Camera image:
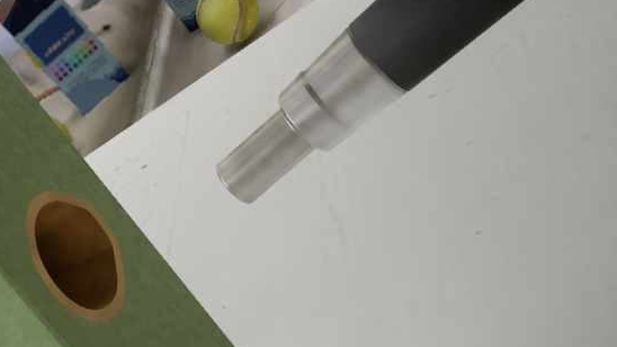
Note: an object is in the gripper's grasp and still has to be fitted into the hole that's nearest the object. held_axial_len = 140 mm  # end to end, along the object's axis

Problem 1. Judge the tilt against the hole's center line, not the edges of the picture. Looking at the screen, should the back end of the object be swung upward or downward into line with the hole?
downward

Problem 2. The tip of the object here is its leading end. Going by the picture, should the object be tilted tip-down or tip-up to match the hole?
tip-up

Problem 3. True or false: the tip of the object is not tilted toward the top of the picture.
True

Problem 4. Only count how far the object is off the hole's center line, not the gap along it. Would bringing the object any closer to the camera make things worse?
No

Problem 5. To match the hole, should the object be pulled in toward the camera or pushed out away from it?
Pulled in

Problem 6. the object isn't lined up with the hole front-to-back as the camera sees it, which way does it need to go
forward, toward the camera

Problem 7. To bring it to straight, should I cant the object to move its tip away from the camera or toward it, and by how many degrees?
Tip away from the camera, 7°

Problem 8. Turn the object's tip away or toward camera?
away

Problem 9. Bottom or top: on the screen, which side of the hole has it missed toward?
bottom

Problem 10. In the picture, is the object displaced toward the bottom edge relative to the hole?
Yes
